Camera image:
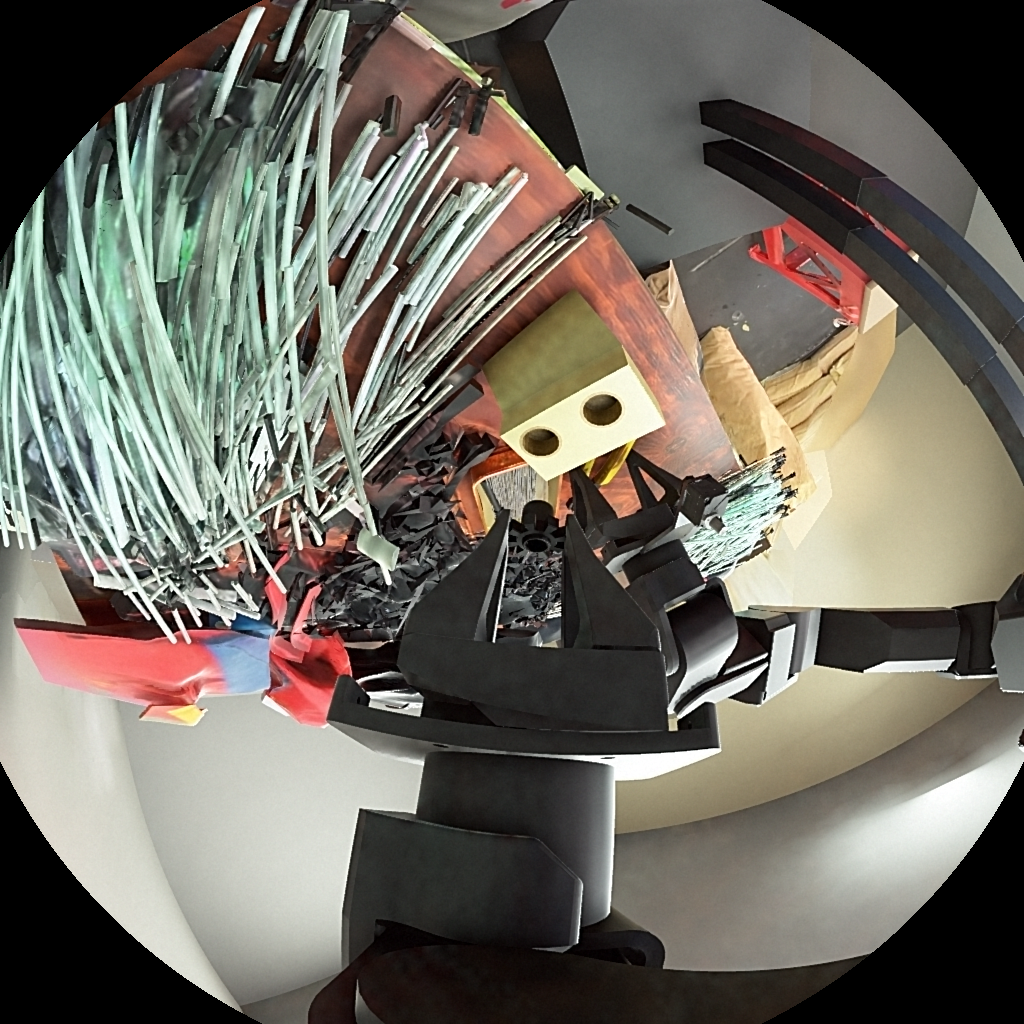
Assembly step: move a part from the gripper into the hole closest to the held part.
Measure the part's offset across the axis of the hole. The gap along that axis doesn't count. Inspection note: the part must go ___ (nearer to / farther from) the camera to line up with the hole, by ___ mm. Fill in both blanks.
Nearer to, 8.5 mm
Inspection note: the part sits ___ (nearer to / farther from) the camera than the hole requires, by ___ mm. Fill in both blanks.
Farther from, 8.5 mm
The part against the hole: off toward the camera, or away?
away
